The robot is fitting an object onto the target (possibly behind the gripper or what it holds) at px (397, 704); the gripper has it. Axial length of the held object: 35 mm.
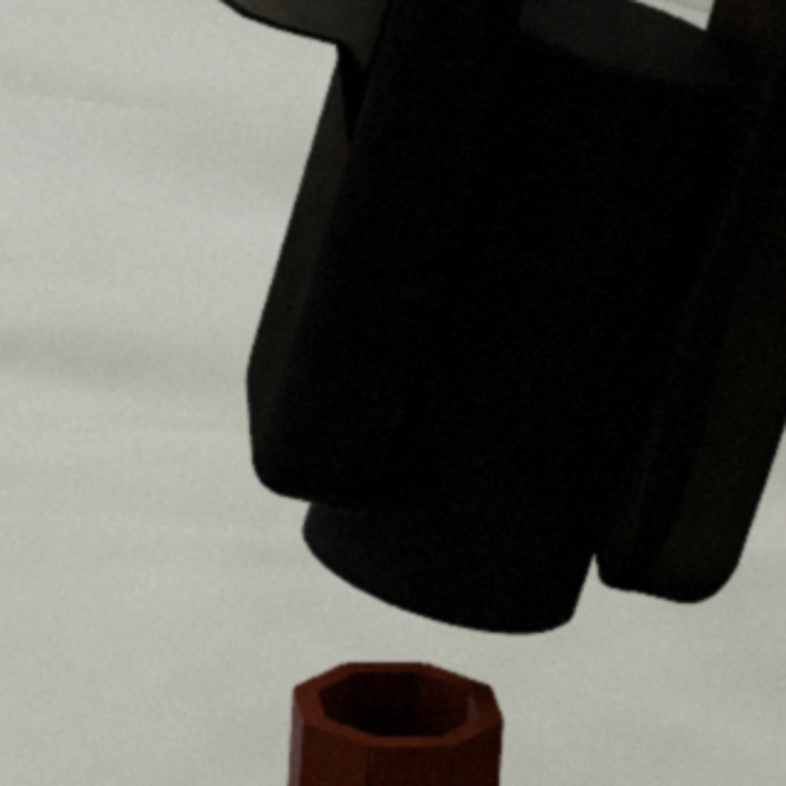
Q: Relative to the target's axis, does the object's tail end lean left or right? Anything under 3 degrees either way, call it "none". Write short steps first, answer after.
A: Lower end at (436, 573)
30 mm back along its center line: (590, 108)
If it were straight, that would be at (467, 98)
The difference has a component of 124.4 px right
At about 17.38 px/mm, that's 124.4 / 17.38 = 7.2 mm
Its tail end leans asin(7.2 / 30) = 14° that way, so its lower end points left
Answer: Right

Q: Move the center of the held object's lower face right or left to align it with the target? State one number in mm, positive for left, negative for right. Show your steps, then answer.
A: Lower end at (436, 573), target at (397, 704)
Gap along the axis ≈ 6.6 mm
Pushed straight on, it lands at (430, 675)
Its miss has a component of 31.2 px right
Scale that way ≈ 16.87 px/mm
Offset = 31.2 / 16.87 = 1.8 mm
Answer: 1.8

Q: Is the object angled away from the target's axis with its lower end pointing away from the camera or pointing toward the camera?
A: Toward

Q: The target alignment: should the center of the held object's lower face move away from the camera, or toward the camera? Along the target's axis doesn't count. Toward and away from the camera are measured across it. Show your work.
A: Lower end at (436, 573), target at (397, 704)
Gap along the axis ≈ 6.6 mm
Pushed straight on, it lands at (430, 675)
Its miss has a component of 31.1 px away from the camera
Scale that way ≈ 6.94 px/mm
Offset = 31.1 / 6.94 = 4.5 mm
Answer: Toward

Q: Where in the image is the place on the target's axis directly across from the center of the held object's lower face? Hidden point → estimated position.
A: (403, 602)

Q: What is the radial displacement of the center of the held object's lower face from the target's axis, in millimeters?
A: 4.9 mm
